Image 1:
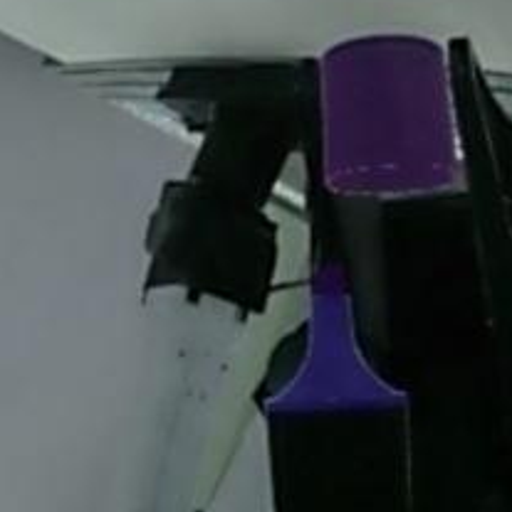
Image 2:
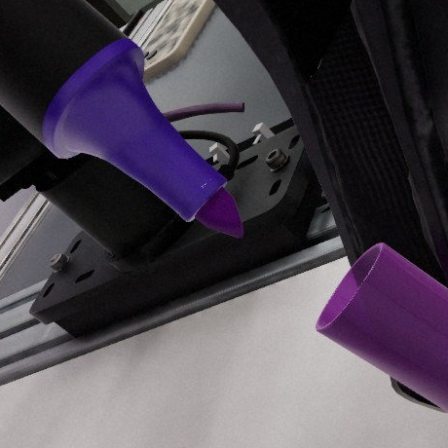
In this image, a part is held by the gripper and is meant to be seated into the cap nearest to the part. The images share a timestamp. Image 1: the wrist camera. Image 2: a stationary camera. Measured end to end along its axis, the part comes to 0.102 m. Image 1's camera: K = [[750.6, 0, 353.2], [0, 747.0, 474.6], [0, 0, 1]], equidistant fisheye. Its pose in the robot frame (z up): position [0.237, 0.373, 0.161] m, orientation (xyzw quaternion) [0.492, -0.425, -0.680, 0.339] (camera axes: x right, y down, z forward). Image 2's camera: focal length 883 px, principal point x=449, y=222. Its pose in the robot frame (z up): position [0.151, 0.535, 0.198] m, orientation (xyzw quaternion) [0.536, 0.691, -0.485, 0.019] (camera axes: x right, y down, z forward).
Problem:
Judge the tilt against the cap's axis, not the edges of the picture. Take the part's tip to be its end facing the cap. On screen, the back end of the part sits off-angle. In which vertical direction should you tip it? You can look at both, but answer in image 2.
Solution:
Down
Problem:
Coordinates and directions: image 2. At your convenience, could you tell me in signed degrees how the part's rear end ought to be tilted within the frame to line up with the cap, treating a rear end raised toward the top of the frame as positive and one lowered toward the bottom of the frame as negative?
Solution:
-8.2°
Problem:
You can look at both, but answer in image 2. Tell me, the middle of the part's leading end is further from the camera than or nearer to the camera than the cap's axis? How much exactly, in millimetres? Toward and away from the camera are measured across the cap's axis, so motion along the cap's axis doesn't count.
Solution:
14 mm nearer
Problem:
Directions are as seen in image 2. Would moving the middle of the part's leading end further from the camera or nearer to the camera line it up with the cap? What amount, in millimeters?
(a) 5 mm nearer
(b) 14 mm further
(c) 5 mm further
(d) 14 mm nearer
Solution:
b
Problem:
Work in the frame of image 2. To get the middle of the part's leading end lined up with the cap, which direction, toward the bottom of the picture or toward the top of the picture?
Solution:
up
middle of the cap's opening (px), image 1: x=392, y=179
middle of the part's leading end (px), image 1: x=328, y=262
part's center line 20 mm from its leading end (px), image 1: x=334, y=365
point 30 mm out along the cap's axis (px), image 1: x=401, y=323
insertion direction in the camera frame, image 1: [-0.05, -1.00, -0.03]
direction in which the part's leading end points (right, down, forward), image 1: [-0.05, -0.98, -0.17]
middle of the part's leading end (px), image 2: x=244, y=234
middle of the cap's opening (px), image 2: x=347, y=286
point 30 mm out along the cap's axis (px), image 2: x=186, y=179
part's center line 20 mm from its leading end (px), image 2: x=134, y=136
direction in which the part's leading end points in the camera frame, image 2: [0.73, 0.67, 0.13]
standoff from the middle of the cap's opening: 18 mm
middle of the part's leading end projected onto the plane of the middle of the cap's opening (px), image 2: x=349, y=303
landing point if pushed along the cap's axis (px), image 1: x=324, y=177
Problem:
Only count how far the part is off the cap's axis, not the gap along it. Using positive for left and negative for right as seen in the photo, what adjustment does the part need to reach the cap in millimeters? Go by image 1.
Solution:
-13 mm
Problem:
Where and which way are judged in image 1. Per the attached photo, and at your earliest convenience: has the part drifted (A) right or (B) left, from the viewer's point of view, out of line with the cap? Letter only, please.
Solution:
B
